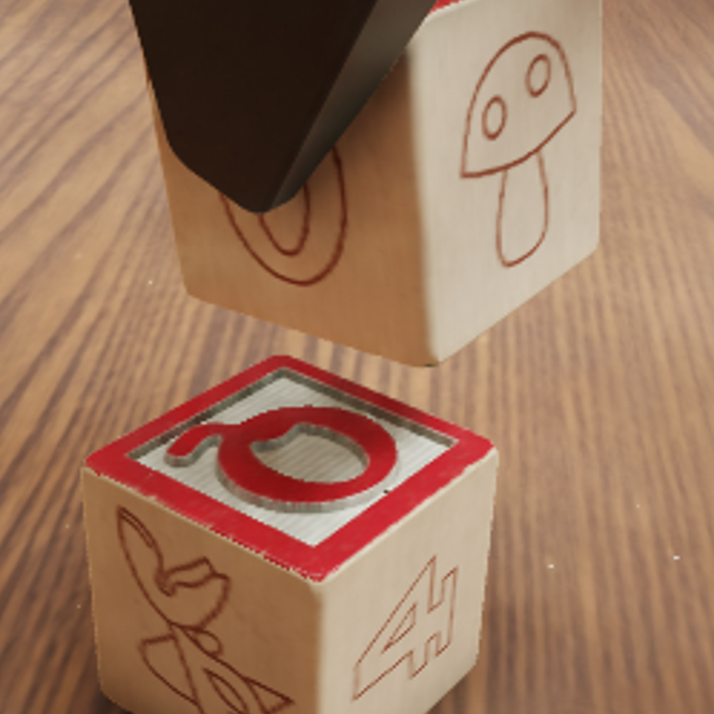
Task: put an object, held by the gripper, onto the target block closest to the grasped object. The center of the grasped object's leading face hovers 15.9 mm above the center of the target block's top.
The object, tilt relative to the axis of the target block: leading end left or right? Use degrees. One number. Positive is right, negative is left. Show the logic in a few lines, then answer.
Leading end at (396, 272)
10 mm back along its center line: (389, 175)
If it were straight, that would be at (401, 175)
The difference has a component of 12.8 px left
At about 10.64 px/mm, that's 12.8 / 10.64 = 1.2 mm
Its rear end leans asin(1.2 / 10) = 7° that way, so its leading end points right
Answer: 7

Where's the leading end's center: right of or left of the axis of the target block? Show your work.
Leading end at (396, 272), target block at (297, 450)
Gap along the axis ≈ 15.9 mm
Pushed straight on, it lands at (389, 409)
Its miss has a component of 90.9 px right
Scale that way ≈ 9.91 px/mm
Offset = 90.9 / 9.91 = 9.2 mm
Answer: right

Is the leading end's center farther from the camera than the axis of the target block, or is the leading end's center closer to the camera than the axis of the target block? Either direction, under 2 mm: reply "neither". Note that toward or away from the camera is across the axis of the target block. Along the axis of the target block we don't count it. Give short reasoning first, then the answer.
Leading end at (396, 272), target block at (297, 450)
Gap along the axis ≈ 15.9 mm
Pushed straight on, it lands at (389, 409)
Its miss has a component of 44.0 px farther from the camera
Scale that way ≈ 5.2 px/mm
Offset = 44.0 / 5.2 = 8.5 mm
Answer: farther

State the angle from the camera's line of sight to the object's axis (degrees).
65

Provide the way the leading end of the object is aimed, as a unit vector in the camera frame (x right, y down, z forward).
[0.02, 0.83, 0.55]

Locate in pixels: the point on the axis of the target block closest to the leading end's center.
(298, 306)
